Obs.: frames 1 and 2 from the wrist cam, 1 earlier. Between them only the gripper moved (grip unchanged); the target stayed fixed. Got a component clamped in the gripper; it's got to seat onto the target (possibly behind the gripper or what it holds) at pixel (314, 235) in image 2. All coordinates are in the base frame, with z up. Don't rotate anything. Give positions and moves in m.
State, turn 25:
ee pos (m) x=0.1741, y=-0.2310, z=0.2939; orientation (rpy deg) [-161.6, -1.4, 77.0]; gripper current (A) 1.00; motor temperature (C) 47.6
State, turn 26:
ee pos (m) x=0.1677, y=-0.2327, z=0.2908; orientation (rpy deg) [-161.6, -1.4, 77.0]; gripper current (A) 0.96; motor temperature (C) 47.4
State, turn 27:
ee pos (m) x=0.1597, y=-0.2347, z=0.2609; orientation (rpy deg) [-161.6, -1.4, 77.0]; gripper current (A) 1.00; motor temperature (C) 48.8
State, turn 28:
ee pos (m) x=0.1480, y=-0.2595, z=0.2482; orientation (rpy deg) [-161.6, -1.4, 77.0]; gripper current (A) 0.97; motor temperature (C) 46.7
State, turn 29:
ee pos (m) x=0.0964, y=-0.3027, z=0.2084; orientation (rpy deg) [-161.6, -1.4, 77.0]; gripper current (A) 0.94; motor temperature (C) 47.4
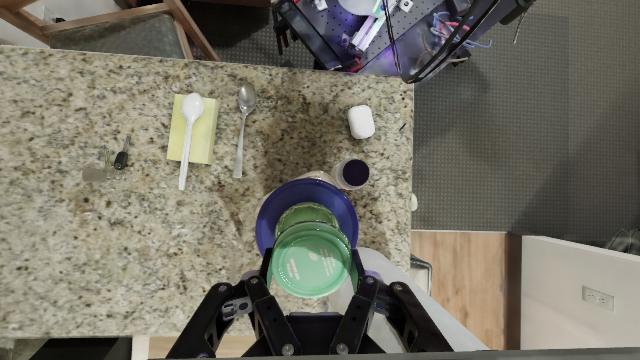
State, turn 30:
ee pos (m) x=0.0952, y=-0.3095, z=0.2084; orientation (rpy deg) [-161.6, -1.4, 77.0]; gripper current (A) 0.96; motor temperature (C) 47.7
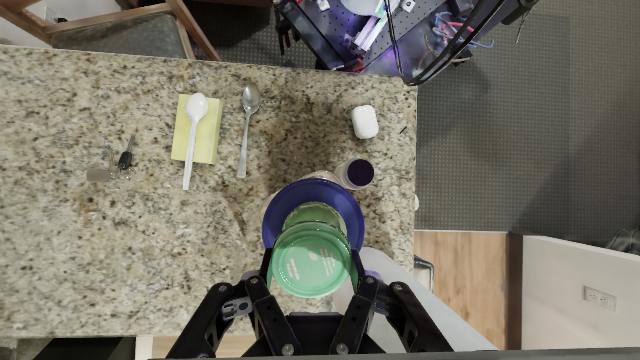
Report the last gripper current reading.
0.96 A
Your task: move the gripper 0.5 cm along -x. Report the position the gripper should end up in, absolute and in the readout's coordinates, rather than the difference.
x=0.0902, y=-0.3095, z=0.2084
